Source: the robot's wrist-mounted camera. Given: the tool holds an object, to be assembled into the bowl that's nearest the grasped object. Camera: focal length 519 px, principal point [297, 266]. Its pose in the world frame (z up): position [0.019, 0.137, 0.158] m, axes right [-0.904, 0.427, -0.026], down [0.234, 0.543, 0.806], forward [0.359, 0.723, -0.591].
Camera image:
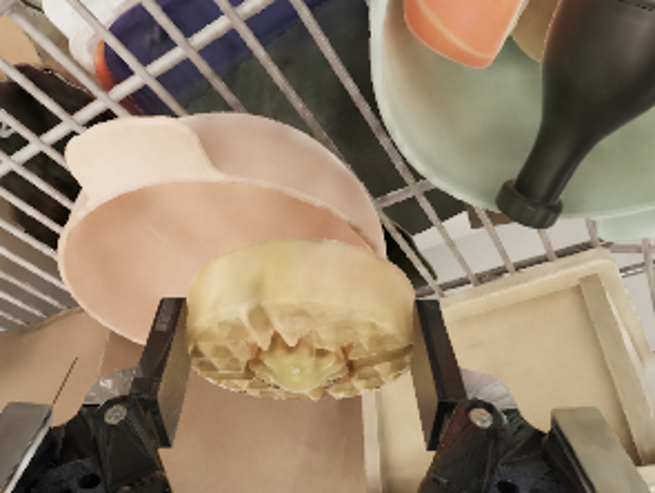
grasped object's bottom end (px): [300, 300]
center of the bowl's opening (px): [227, 294]
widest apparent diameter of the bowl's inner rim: 321 px
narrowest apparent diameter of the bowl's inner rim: 177 px
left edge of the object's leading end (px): [190, 292]
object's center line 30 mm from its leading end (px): [298, 386]
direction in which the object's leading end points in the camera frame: [0.03, -0.83, 0.56]
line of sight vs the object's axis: 59 degrees
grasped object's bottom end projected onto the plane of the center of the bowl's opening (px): [301, 271]
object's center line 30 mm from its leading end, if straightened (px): [298, 385]
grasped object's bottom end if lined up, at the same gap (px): [224, 321]

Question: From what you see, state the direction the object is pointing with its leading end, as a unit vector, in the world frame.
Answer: [-0.02, -0.03, -1.00]

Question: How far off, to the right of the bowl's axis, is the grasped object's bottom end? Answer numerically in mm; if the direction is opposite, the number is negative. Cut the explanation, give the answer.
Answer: 25.6

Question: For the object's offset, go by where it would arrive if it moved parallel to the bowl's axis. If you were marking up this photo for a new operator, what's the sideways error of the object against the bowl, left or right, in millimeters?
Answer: Right, 25.6 mm

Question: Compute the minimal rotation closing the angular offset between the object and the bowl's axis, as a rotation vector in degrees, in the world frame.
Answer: [2, -1, 0]

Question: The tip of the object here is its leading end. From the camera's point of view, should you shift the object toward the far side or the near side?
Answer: The far side

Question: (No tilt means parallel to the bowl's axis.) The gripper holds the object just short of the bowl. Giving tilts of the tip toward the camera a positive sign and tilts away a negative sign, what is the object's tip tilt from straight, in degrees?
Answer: +2°

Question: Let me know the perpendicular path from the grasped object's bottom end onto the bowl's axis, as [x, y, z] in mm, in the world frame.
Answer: [31.0, 2.0, 0.0]

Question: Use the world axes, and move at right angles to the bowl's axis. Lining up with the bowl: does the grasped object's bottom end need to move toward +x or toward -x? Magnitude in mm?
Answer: +x, 31.0 mm
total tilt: 2 degrees
